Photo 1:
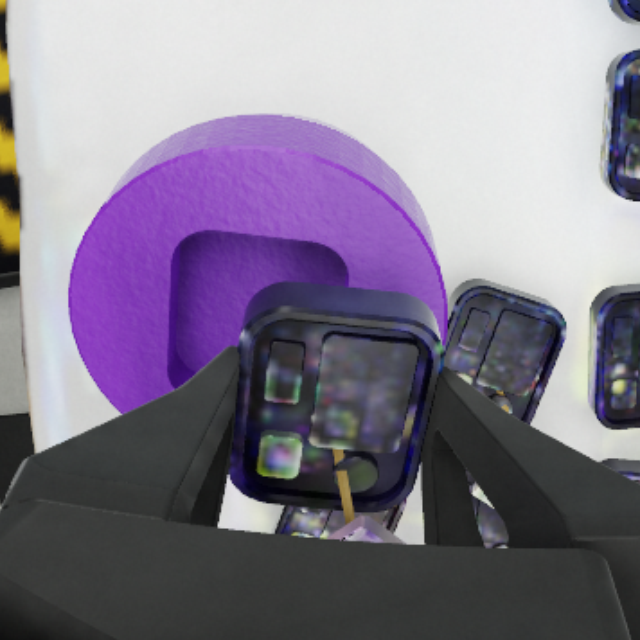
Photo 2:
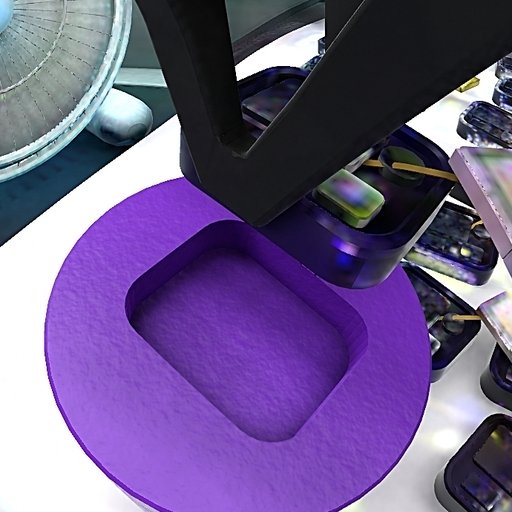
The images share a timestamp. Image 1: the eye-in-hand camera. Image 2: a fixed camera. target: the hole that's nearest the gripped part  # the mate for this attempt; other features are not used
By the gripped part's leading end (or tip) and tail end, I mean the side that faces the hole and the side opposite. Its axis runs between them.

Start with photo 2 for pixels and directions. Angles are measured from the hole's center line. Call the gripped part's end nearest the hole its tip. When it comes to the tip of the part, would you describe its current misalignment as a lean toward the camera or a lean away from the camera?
Toward
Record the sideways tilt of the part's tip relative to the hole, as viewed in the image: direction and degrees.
Right, 3°
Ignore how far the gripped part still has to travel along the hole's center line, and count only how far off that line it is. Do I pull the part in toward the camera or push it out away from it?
Pull it in toward the camera, 19.7 mm.
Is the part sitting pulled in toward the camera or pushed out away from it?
Pushed out away from the camera, 19.7 mm.
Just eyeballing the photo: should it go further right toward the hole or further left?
It should go further left.
